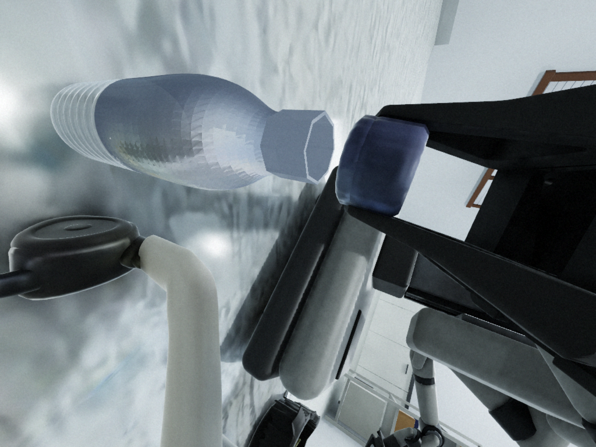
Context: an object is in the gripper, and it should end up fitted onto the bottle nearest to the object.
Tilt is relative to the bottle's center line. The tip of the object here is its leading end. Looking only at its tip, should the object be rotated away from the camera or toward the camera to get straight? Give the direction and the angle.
Away from the camera, 5°
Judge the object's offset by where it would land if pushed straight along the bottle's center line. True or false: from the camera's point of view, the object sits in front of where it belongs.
False
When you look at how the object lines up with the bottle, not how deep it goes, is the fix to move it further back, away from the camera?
No
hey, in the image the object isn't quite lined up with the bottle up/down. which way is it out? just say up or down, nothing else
down
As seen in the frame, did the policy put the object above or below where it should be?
Below
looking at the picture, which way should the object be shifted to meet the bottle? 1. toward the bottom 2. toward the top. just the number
2
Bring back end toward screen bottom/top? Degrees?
Toward screen top, 5°
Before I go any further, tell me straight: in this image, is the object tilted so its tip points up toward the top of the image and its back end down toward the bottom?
Yes
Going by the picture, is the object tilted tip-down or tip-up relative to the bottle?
tip-up
